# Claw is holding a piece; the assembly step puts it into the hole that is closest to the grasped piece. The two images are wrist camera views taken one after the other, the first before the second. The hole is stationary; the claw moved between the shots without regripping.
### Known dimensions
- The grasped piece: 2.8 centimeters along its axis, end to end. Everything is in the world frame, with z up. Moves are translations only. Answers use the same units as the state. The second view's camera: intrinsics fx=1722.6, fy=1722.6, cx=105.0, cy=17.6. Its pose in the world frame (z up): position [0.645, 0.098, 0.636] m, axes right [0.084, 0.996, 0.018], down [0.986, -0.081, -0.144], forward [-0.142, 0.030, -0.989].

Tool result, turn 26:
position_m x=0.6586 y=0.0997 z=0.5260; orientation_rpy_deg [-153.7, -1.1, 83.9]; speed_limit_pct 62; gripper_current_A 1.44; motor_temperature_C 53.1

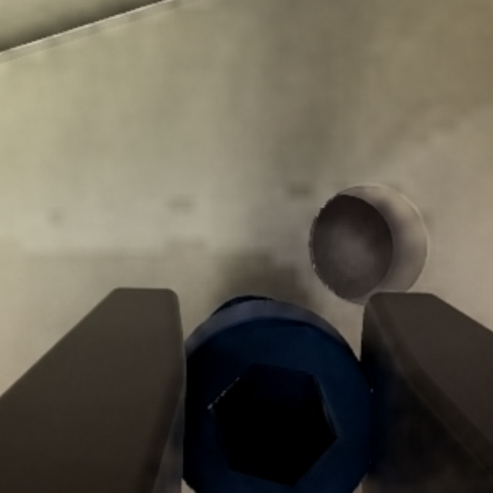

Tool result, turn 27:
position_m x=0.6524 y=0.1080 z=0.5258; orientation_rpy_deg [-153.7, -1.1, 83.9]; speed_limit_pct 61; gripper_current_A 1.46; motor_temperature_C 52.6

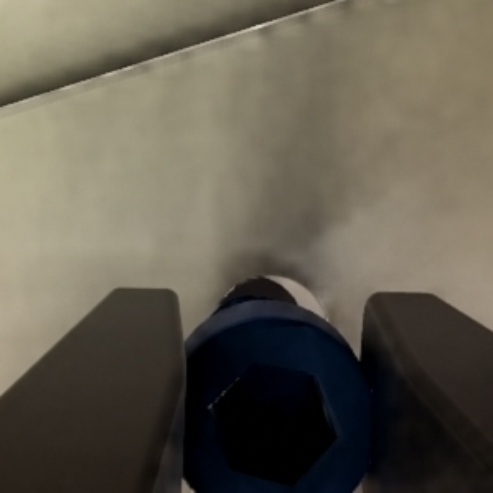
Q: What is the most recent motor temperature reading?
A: 52.6 C
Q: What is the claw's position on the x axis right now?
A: 0.6524 m
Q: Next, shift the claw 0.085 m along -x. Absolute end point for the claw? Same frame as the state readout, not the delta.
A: x=0.5674 y=0.1080 z=0.5258
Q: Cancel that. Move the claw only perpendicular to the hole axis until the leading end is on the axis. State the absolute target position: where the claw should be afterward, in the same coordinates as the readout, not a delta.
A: x=0.6516 y=0.1096 z=0.5258
